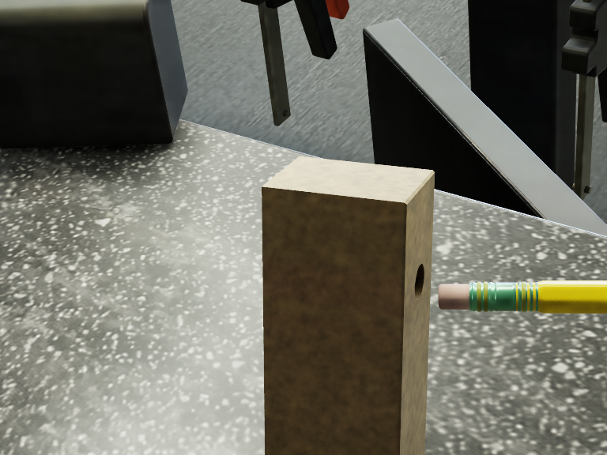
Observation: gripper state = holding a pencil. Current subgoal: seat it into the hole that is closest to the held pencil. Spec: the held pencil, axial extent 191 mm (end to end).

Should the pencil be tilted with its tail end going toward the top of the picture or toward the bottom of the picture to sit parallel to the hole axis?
down
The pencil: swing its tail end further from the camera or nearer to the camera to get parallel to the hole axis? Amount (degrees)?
nearer, 10°
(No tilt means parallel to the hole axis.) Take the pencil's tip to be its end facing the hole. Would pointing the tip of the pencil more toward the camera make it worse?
Yes
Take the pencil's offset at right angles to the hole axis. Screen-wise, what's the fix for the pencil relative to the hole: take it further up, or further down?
Take it further up on the screen.
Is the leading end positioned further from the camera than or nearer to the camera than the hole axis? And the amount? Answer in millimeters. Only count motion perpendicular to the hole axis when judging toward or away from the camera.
nearer, 2.4 mm
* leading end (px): x=438, y=296
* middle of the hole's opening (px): x=419, y=282
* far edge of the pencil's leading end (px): x=439, y=297
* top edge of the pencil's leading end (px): x=438, y=284
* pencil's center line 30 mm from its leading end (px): x=564, y=297
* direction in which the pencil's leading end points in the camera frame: [-0.99, 0.01, 0.14]
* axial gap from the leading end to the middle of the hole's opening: 5.7 mm
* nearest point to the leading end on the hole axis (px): x=442, y=285
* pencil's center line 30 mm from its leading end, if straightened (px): x=562, y=313
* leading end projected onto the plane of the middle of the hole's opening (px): x=415, y=293
